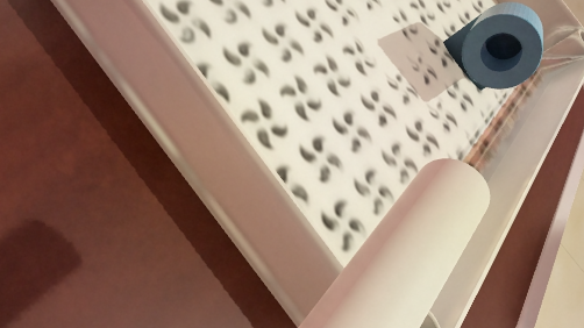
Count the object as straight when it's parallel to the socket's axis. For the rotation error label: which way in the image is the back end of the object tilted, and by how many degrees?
Left, 10°
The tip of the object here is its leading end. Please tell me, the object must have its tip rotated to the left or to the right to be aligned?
To the left.
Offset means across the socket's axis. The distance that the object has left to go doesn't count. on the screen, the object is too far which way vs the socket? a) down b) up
b
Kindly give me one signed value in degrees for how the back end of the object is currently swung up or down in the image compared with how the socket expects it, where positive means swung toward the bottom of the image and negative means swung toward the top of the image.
+11°
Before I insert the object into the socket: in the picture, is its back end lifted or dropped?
Dropped
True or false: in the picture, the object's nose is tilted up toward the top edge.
True
